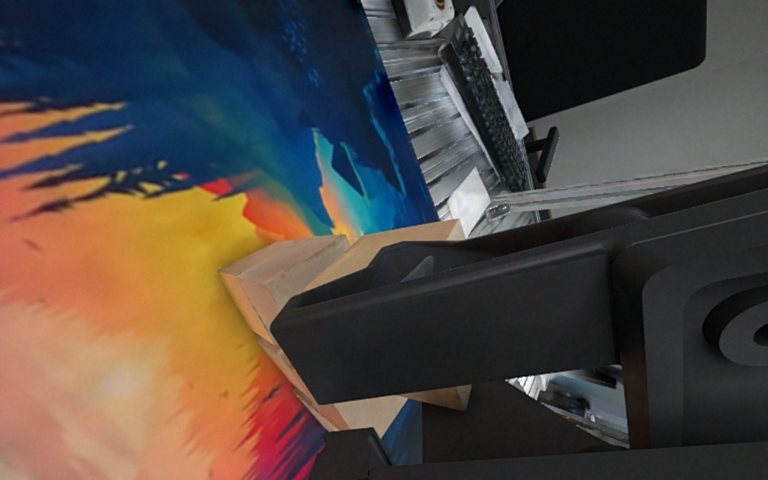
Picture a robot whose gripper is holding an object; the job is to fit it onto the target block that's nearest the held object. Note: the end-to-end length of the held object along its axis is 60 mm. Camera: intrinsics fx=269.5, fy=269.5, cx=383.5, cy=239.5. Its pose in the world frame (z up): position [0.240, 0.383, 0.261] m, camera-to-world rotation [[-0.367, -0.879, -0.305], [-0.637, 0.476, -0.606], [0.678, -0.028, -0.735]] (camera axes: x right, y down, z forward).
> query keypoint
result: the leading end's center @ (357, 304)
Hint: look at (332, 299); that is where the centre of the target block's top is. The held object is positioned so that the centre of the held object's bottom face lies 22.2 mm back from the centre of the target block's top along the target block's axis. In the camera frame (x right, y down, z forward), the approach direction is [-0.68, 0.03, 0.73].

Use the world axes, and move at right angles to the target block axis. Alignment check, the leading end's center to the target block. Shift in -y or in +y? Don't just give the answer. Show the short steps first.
Move down in the image ≈ 0.6 mm, along [-0.67, 0.75, 0.00]
Move away from the camera ≈ -2.3 mm, along [-0.75, -0.67, 0.00]
y: 0.6 × 0.75 + -2.3 × -0.67 = 2.0 mm
Answer: +y
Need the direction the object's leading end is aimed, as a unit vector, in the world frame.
[0.01, 0.24, -0.97]
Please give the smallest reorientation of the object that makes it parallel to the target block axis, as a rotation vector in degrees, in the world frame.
[-14, 1, 0]
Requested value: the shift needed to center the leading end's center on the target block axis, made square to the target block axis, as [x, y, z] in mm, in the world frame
[1.3, 2.0, 0.0]
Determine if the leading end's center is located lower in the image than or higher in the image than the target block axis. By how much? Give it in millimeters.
higher, 0.6 mm
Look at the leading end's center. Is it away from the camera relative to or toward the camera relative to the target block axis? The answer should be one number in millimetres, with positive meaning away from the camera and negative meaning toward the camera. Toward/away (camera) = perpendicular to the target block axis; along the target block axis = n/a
2.3
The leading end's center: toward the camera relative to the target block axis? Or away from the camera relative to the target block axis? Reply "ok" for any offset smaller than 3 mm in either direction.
ok
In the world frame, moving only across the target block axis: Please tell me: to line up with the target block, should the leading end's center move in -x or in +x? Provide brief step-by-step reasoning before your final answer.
Move down in the image ≈ 0.6 mm, along [-0.67, 0.75, 0.00]
Move away from the camera ≈ -2.3 mm, along [-0.75, -0.67, 0.00]
x: 0.6 × -0.67 + -2.3 × -0.75 = 1.3 mm
Answer: +x
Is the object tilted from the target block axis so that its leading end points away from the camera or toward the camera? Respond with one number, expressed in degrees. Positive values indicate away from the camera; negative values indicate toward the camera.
-10
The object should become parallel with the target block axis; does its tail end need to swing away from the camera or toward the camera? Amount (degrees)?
toward, 10 degrees
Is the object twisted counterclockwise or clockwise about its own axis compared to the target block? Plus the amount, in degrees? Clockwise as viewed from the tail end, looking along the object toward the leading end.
counterclockwise, 1 degree
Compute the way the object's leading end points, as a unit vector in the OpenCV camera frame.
[-0.82, 0.13, 0.56]
